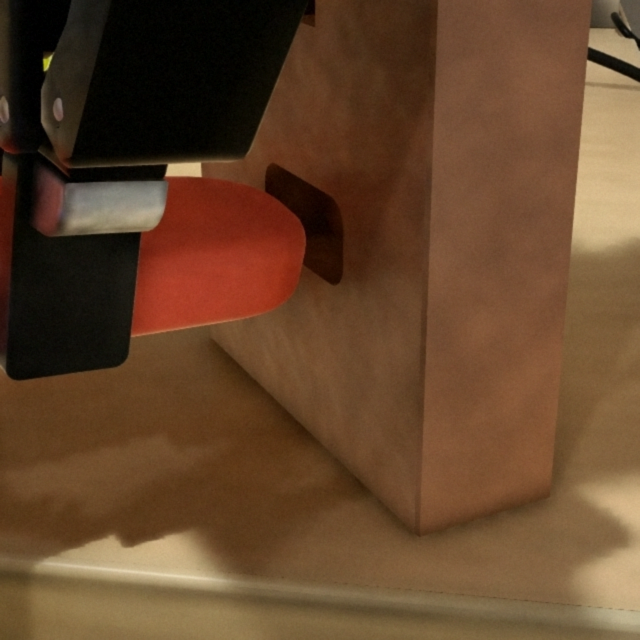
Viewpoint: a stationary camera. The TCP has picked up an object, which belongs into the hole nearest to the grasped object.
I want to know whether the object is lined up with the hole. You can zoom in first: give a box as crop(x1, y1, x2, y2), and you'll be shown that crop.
crop(100, 90, 400, 390)
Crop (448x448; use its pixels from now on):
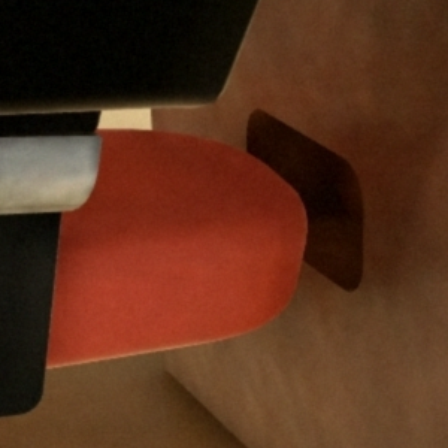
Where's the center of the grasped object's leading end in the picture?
(276, 225)
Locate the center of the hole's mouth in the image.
(301, 197)
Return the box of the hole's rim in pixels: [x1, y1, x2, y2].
[246, 110, 363, 291]
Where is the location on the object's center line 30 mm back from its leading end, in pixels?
(75, 240)
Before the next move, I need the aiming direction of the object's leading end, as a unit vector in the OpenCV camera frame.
[0.83, -0.10, 0.55]
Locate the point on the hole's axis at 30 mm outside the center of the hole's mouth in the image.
(89, 233)
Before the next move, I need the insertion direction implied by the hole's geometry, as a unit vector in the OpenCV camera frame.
[0.89, -0.19, 0.42]
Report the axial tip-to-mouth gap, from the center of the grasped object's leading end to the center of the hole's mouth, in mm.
2 mm
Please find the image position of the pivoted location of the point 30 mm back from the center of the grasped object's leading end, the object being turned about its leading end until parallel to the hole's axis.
(66, 262)
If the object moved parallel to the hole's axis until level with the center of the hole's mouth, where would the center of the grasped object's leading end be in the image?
(289, 223)
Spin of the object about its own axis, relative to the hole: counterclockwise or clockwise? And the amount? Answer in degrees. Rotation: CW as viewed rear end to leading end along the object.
Clockwise, 10°
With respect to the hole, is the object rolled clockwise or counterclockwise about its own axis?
Clockwise
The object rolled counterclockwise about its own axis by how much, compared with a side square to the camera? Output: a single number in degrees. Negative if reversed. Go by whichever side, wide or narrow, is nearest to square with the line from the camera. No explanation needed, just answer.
-30
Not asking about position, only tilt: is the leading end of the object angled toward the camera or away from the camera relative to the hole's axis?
Away
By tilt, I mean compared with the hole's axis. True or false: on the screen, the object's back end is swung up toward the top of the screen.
True
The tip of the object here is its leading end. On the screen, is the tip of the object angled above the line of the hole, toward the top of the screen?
No
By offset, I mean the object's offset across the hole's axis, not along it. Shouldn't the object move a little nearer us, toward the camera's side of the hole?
Yes
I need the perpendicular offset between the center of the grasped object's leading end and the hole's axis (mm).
6 mm
